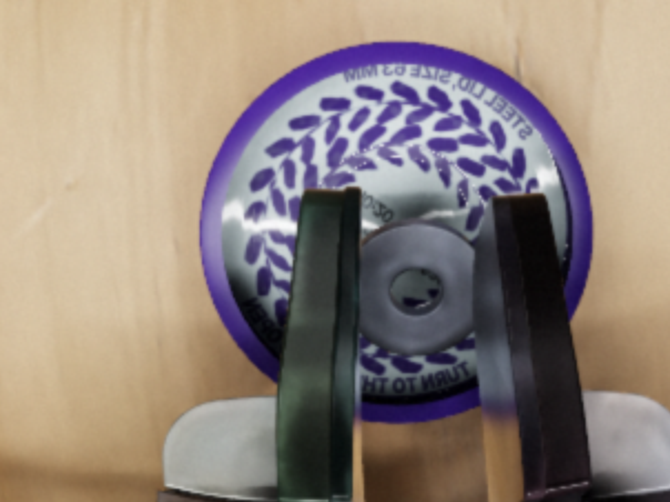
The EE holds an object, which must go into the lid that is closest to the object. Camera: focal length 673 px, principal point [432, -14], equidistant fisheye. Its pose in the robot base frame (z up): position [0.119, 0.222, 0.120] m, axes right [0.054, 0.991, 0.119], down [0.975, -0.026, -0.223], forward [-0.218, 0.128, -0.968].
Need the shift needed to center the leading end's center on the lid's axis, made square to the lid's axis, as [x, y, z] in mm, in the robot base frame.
[-4.5, -0.9, 0.0]

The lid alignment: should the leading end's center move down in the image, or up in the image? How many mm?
Up, 4 mm

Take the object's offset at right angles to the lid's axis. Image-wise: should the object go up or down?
Up

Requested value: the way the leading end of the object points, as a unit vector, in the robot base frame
[-0.16, 0.04, -0.99]

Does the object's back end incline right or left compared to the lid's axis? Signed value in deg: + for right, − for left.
-1.7

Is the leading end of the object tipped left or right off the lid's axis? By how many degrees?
Right, 1.7°

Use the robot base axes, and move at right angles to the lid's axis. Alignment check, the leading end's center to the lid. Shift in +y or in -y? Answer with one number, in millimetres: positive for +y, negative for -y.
-1

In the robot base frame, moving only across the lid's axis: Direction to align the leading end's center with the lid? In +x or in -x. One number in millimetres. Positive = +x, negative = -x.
-4

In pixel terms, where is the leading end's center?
[415, 285]

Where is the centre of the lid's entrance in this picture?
[399, 240]

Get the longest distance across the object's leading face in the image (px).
144 px

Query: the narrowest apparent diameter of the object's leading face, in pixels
130 px

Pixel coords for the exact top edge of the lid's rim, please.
[400, 63]

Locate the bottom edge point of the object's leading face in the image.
[414, 348]

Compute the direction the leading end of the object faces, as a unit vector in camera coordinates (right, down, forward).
[-0.09, 0.07, 0.99]

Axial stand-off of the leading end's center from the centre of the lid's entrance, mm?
Unclear when looking along the axis: probably 10 to 22 mm. A side view would settle it.

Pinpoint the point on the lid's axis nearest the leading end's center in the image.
[406, 255]

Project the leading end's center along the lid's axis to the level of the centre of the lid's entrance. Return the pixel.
[407, 267]
